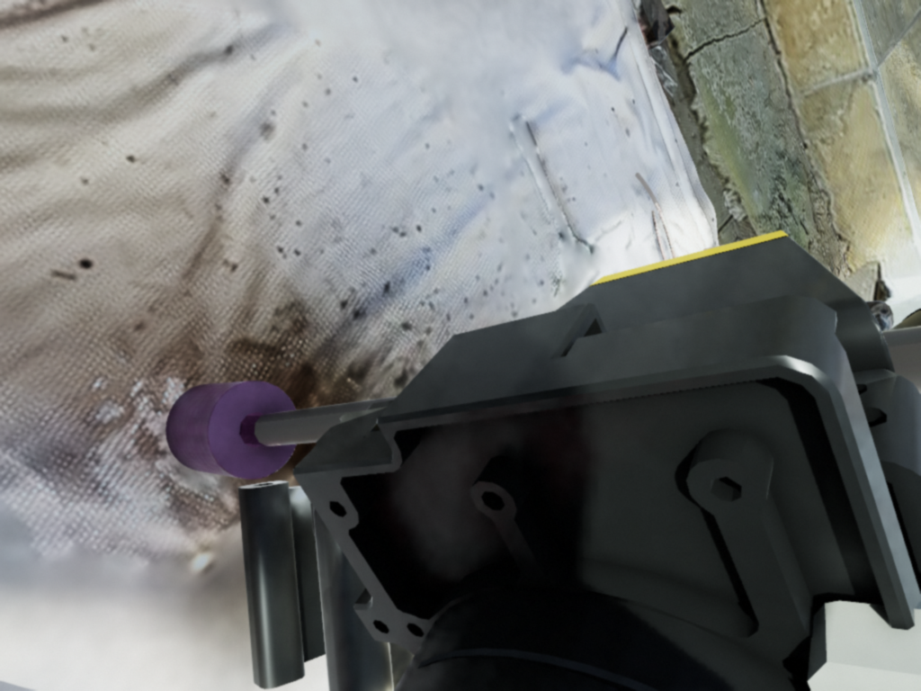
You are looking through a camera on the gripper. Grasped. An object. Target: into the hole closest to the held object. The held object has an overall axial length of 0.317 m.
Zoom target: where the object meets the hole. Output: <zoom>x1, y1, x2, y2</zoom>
<zoom>200, 370, 330, 500</zoom>
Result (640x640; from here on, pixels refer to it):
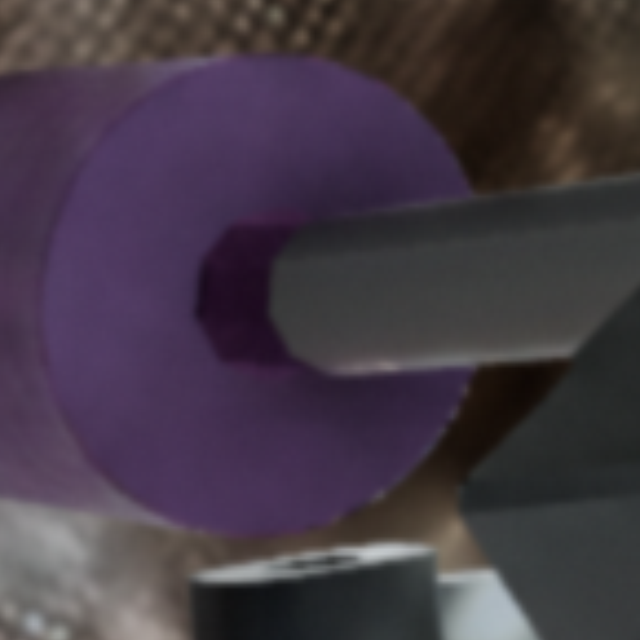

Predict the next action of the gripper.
Tilt the object's tail end 4 degrees down in the image and 6 degrees toward the camera, pivoting on its leading end. Move the object 2.9 mm toward the camera. Then guide it straight in.
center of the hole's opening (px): [276, 293]
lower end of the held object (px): [326, 294]
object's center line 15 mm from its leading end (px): [444, 284]
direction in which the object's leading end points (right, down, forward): [-0.74, 0.13, 0.65]
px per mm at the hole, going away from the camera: 12.6
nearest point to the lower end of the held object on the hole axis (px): [290, 294]
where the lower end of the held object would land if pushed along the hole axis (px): [312, 293]
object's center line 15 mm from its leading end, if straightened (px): [423, 298]
